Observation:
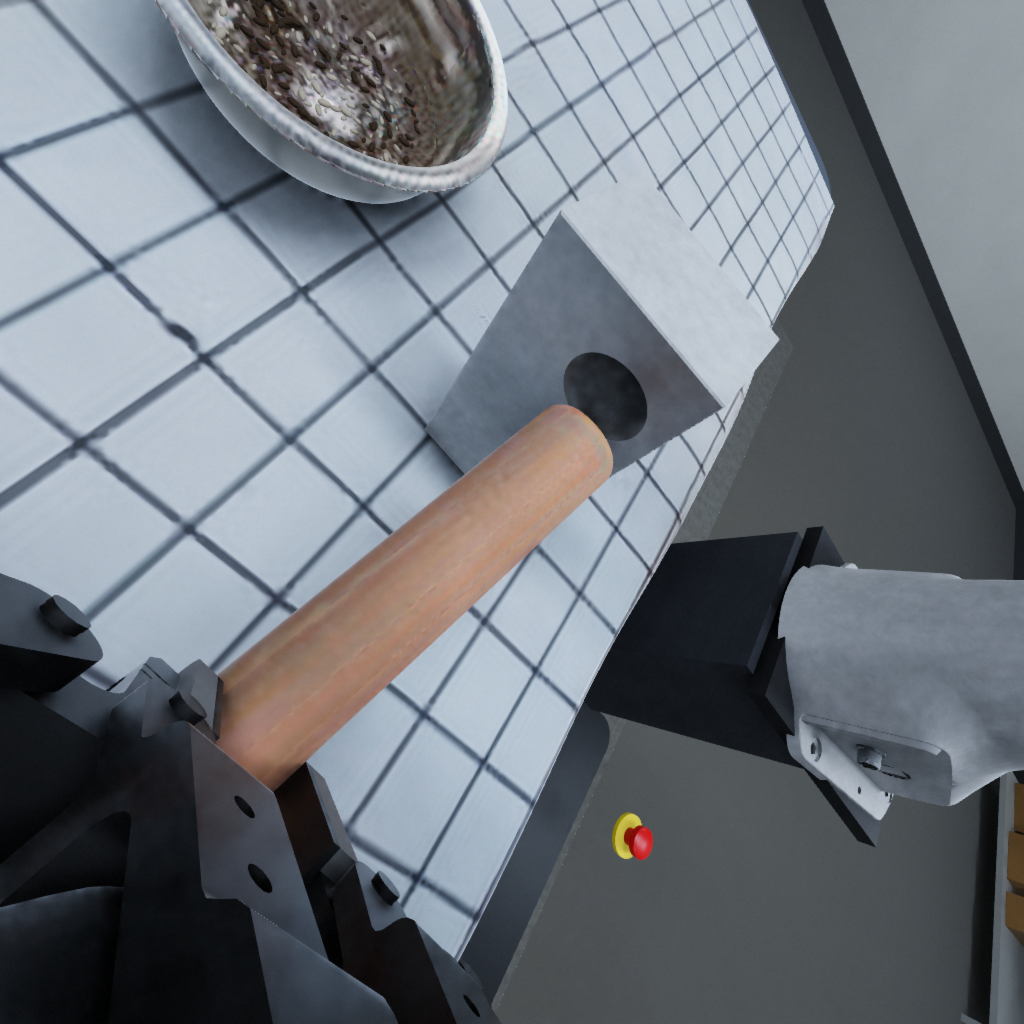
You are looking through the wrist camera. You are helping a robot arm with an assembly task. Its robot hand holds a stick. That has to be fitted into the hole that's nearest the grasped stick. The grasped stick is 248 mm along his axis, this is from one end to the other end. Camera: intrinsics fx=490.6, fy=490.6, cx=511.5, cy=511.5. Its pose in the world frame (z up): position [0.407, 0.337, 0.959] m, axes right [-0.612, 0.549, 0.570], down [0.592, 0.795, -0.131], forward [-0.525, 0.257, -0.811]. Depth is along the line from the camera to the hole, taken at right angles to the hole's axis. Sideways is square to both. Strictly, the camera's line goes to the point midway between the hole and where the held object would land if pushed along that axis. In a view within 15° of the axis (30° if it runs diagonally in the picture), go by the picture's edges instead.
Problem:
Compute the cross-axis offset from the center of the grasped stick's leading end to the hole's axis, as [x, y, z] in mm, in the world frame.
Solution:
[0.0, -5.0, 1.1]
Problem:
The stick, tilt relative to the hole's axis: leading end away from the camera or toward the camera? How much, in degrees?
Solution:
12° toward
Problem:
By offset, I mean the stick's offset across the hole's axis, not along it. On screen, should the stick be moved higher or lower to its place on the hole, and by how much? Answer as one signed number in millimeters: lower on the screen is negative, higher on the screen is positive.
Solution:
+4.5 mm
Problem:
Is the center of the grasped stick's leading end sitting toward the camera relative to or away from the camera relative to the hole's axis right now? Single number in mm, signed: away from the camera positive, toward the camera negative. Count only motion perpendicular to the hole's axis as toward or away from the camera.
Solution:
2.4
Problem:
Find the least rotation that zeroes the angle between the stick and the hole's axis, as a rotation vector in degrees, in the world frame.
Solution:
[0, -12, -1]
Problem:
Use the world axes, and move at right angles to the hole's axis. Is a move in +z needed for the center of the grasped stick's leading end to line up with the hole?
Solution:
yes
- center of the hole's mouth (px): (603, 398)
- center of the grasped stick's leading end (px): (582, 438)
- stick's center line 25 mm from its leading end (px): (523, 490)
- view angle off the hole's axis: 42°
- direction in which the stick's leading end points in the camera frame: [0.71, -0.62, 0.34]
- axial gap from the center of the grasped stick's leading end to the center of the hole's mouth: 15.3 mm
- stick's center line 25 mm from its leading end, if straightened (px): (532, 486)
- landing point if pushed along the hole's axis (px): (609, 413)
